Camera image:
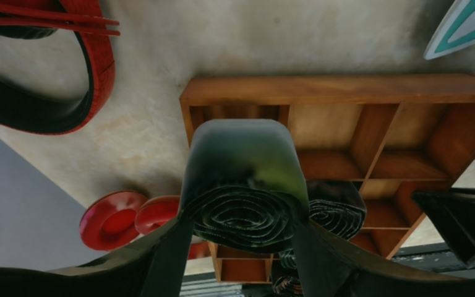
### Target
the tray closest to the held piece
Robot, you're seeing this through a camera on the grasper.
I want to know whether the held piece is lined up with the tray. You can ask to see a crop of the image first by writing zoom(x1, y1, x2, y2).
zoom(130, 57, 370, 297)
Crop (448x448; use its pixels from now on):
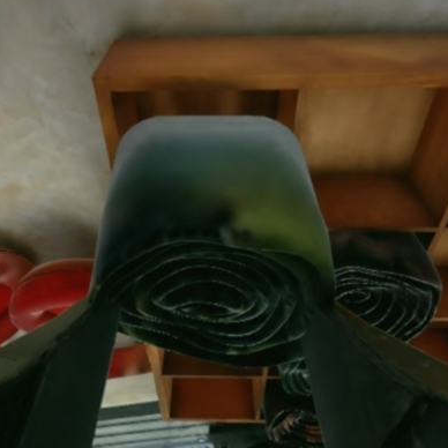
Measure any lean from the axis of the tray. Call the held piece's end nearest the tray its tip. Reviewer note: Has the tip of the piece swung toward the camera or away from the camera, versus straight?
The tip has swung 5.4° toward the camera.
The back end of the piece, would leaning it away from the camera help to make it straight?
No
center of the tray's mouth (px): [205, 167]
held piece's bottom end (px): [208, 187]
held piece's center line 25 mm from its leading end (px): [208, 230]
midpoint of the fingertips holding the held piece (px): [209, 283]
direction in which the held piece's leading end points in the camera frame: [0.03, -0.67, 0.74]
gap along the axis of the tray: 16 mm
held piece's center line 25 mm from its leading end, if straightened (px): [207, 226]
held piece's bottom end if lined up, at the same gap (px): [205, 188]
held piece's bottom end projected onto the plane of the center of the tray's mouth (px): [209, 166]
